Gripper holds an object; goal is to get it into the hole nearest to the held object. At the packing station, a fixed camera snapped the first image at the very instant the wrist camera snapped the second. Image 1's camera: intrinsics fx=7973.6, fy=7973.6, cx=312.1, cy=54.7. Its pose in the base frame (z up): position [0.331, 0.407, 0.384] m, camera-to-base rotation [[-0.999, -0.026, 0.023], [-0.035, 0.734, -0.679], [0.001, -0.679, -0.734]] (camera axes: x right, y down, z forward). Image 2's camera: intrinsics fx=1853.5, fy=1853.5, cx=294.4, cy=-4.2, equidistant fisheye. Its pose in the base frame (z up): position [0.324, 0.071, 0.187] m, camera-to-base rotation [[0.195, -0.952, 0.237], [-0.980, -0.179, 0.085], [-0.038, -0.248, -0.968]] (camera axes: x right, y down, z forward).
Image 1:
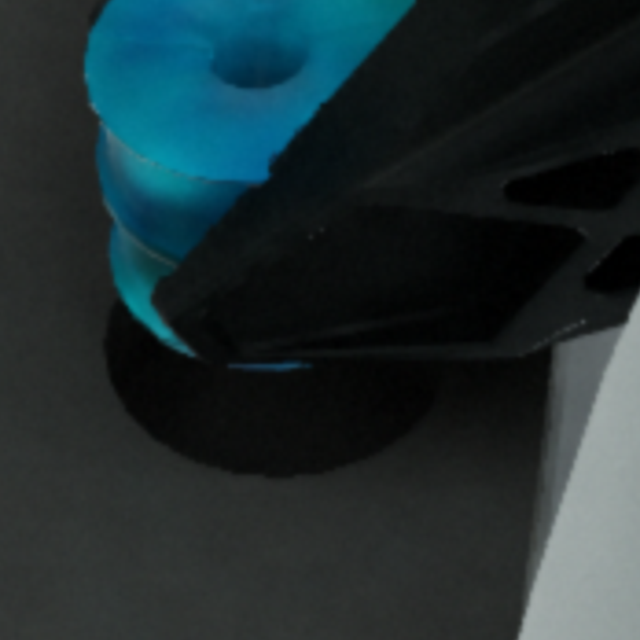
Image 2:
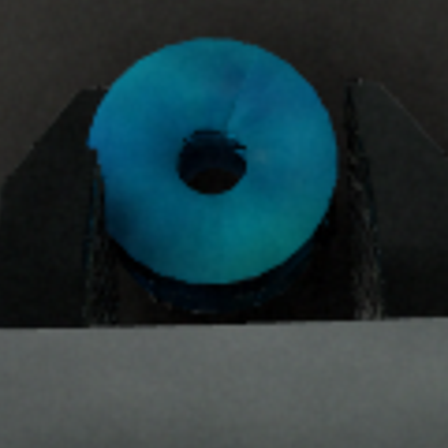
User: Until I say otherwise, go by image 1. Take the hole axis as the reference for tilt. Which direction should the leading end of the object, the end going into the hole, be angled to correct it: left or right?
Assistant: left

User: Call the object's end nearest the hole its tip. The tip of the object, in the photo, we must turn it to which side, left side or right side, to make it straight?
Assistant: left

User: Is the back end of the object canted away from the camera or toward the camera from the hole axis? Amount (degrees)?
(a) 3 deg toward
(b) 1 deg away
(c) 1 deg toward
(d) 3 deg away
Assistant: d
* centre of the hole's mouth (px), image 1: [277, 343]
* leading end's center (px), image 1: [279, 245]
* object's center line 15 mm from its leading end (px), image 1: [259, 69]
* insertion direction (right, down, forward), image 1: [0.00, 0.68, 0.73]
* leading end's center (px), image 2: [215, 200]
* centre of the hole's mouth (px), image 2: [224, 213]
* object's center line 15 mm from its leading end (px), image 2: [211, 162]
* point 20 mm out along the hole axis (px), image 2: [206, 181]
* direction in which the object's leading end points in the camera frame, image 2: [-0.02, 0.31, 0.95]
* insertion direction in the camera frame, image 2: [0.04, 0.25, 0.97]
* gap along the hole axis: 9 mm
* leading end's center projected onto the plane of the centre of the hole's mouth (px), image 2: [223, 214]
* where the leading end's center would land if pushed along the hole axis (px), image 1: [279, 344]
